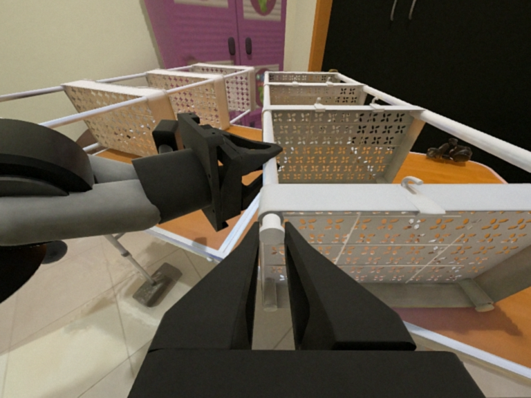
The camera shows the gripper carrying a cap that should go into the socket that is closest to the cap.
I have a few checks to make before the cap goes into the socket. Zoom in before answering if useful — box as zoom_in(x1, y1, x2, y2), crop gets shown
zoom_in(210, 170, 310, 270)
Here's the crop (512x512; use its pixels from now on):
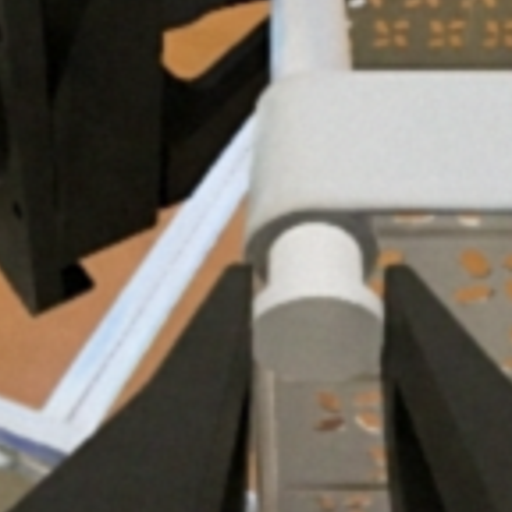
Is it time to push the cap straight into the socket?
No. Shift the cap 2 mm farther from the camera. Then slide it straight in.
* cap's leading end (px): x=314, y=252
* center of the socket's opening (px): x=314, y=258
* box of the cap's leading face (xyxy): [269, 220, 360, 282]
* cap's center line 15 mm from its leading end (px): x=317, y=336
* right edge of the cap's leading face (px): x=360, y=251
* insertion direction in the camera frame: [0.00, -0.66, 0.75]
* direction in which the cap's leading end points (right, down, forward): [0.00, -0.65, 0.76]
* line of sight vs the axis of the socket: 48 degrees
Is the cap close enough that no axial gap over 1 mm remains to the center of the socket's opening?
yes
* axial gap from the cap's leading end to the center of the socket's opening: 1 mm
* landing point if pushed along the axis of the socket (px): x=314, y=248
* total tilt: 1 degree
